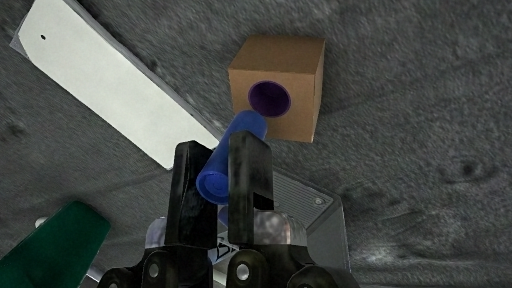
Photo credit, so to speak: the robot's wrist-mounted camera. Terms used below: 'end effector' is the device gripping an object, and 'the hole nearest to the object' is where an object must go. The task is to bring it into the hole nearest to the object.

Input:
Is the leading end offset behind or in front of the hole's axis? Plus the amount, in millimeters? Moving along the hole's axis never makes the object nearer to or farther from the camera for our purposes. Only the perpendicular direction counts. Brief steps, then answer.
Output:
Leading end at (250, 125), hole at (269, 99)
Gap along the axis ≈ 14.1 mm
Pushed straight in, it lands at (258, 108)
Its miss has a component of 12.3 px away from the viewer
Scale that way ≈ 1.62 px/mm
Offset = 12.3 / 1.62 = 7.6 mm
Answer: Behind, 7.6 mm
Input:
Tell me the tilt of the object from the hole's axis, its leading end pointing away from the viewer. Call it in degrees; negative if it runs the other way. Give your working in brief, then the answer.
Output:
If it were straight, the object would be seen about 42° from end-on
It's seen about 35° from end-on
Its rear end leans 42 - 35 = 7° toward the viewer, so its leading end points away from the viewer
Answer: 7
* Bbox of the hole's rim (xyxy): [249, 82, 289, 116]
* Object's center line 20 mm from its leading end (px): (237, 149)
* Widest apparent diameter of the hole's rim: 40 px
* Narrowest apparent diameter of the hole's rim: 32 px
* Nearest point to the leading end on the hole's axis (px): (261, 117)
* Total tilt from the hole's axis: 8°
